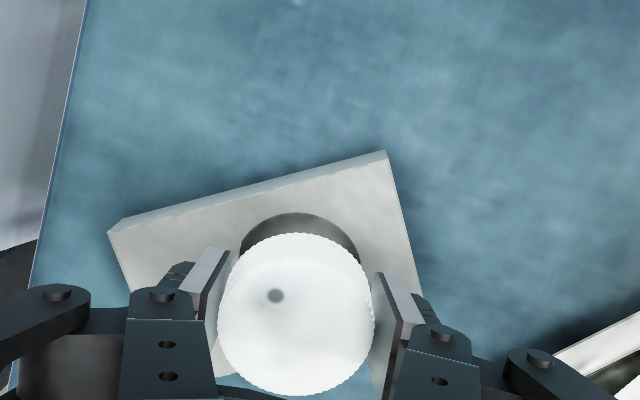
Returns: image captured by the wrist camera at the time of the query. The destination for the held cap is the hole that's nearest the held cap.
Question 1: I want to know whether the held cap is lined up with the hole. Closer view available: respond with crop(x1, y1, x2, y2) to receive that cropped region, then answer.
crop(200, 100, 450, 350)
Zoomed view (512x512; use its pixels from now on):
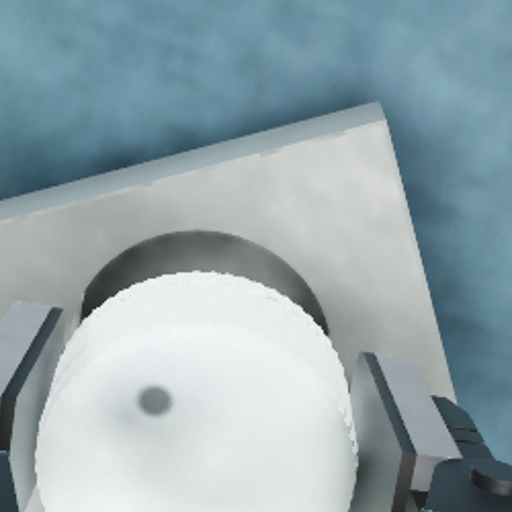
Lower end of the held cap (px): [200, 406]
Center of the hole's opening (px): [199, 355]
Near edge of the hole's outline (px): [220, 232]
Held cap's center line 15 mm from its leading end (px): [196, 463]
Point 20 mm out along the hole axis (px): [189, 413]
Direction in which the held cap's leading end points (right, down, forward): [-0.01, -0.32, 0.95]
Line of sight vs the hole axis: 24°
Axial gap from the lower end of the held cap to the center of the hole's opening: 23.3 mm
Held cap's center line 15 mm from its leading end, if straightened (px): [191, 460]
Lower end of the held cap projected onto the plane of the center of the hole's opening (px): [211, 339]
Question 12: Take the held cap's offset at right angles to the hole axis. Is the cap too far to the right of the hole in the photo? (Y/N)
Y
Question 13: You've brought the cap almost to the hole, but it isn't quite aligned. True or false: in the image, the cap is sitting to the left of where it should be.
False
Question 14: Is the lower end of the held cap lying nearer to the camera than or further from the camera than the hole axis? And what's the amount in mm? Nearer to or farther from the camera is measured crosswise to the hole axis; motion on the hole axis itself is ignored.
Nearer, 3.0 mm
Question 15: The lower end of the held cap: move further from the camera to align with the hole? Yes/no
Yes
